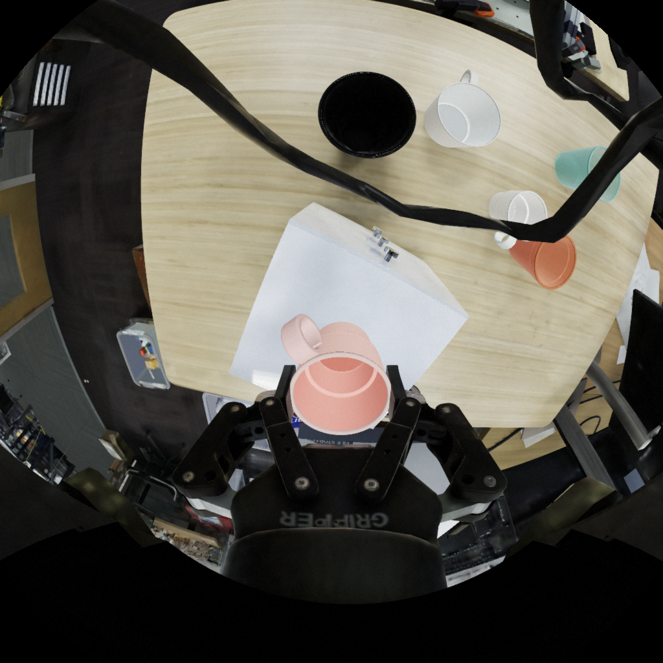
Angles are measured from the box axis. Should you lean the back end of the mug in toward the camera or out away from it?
away
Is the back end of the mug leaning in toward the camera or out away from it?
toward
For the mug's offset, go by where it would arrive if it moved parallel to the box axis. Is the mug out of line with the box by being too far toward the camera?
Yes
